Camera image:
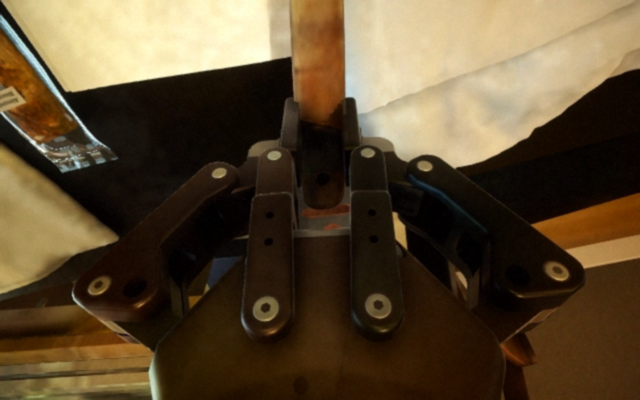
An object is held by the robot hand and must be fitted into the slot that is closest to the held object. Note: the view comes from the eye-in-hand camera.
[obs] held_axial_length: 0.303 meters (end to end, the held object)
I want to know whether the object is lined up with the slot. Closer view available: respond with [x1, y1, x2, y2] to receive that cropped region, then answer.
[230, 100, 410, 280]
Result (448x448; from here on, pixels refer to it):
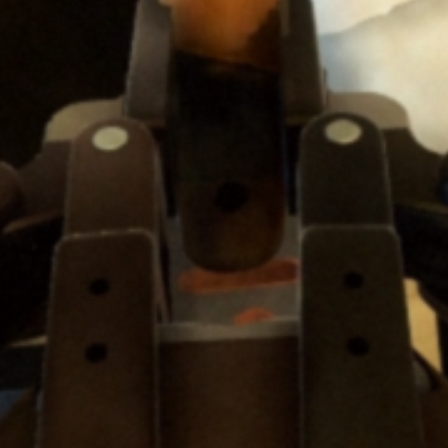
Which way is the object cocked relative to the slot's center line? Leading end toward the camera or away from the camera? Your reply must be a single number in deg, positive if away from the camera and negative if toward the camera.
-1
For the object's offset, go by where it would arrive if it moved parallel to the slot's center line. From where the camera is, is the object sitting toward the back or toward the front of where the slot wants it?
back
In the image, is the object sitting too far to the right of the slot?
No
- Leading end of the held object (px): (233, 263)
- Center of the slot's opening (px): (245, 274)
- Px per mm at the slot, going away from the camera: 3.0
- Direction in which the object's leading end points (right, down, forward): [0.04, 0.78, 0.62]
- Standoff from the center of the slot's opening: 1 mm
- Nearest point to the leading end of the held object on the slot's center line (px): (245, 269)
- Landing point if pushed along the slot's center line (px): (233, 268)
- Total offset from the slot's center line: 3 mm
